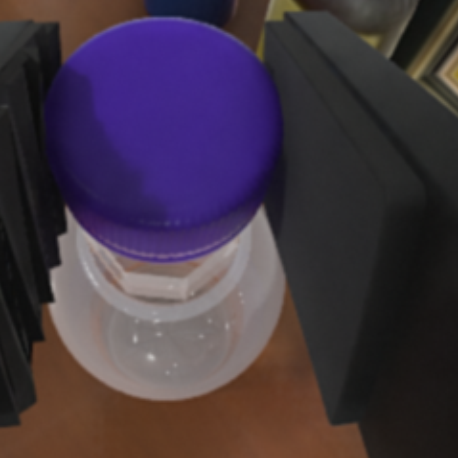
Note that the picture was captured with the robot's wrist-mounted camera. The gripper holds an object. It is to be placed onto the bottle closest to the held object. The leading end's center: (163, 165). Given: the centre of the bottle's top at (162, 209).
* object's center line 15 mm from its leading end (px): (163, 113)
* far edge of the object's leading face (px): (161, 79)
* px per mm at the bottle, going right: 6.7
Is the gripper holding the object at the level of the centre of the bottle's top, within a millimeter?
no
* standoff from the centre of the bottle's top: 0.5 cm
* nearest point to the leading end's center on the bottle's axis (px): (161, 198)
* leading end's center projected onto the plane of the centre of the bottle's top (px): (164, 177)
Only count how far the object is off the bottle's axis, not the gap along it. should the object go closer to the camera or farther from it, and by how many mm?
closer to the camera, 5 mm
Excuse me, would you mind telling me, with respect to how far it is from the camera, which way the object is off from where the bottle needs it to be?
Too far from the camera
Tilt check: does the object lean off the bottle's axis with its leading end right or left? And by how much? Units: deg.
0°
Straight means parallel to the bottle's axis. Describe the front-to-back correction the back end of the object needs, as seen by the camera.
Leaning toward the camera
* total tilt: 3°
